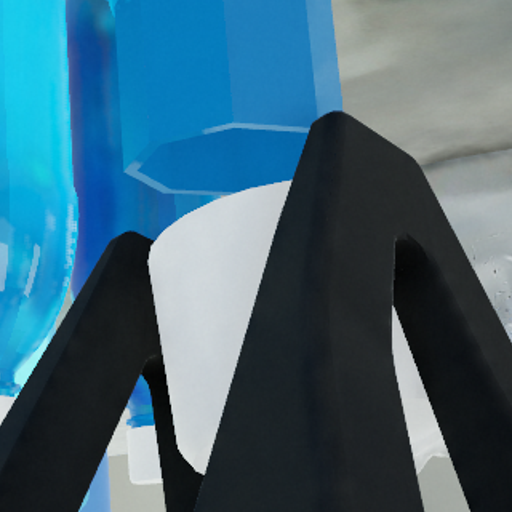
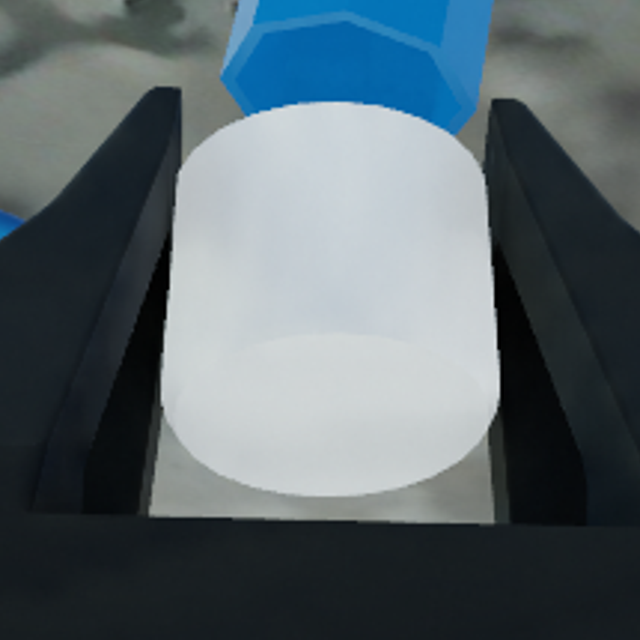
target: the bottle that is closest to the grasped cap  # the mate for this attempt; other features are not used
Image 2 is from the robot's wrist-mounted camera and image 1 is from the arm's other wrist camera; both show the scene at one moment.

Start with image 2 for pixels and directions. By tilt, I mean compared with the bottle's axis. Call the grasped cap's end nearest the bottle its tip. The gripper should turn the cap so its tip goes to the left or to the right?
So the tip goes to the right.
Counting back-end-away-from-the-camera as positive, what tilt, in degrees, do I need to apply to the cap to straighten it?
3.2 degrees
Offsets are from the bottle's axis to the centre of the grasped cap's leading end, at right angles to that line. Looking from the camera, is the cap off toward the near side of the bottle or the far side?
Far side
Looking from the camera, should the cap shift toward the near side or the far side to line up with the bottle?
Near side
